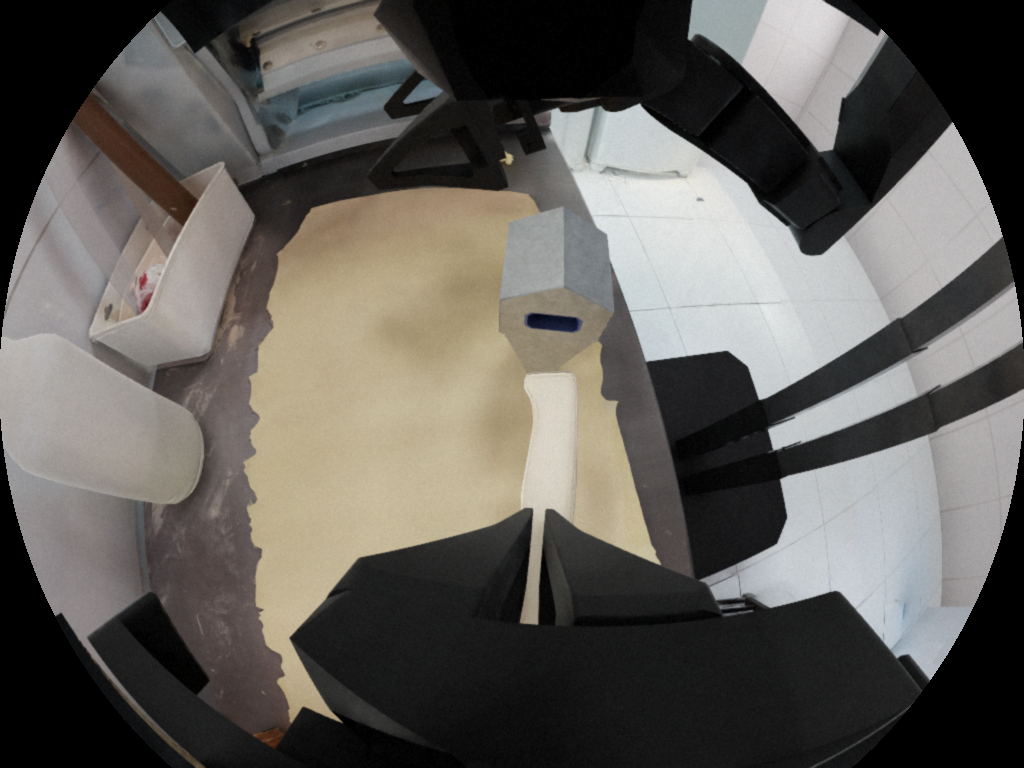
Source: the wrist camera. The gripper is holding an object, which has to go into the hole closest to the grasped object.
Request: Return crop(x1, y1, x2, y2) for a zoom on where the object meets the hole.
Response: crop(340, 250, 660, 570)
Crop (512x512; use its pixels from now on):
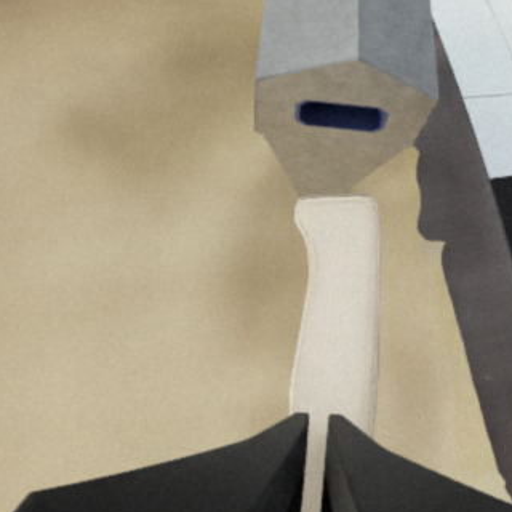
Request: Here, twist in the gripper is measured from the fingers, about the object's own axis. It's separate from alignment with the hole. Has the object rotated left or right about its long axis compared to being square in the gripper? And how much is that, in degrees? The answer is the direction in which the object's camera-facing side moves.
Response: 10.3 degrees left
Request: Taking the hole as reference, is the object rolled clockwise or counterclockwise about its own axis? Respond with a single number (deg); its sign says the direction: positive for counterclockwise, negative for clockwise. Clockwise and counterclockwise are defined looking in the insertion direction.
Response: 17.6
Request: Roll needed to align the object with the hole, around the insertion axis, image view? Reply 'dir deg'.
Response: cw 17.6
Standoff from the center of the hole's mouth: 26.5 mm
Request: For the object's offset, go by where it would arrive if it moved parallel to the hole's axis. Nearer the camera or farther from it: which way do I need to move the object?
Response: Farther from it.
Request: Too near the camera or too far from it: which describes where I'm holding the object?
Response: Too near the camera.
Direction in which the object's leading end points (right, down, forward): [0.09, -0.89, 0.45]
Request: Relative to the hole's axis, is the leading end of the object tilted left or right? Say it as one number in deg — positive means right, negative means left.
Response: 0.2
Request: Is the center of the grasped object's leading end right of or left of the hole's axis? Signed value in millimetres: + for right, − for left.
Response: 0.1
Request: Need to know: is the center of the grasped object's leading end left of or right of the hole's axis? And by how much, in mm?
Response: 0.1 mm right
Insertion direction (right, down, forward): [0.08, -0.93, 0.35]
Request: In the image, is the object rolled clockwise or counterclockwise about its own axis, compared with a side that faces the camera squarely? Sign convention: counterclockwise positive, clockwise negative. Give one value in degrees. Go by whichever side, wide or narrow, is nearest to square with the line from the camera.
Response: 9.9
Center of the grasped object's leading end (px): (338, 199)
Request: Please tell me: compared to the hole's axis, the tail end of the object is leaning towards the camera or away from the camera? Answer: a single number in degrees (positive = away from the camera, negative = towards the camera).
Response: -6.5
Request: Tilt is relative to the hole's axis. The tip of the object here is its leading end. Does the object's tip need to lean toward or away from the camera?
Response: It needs to lean toward the camera.
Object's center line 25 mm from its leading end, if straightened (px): (334, 295)
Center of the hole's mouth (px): (341, 116)
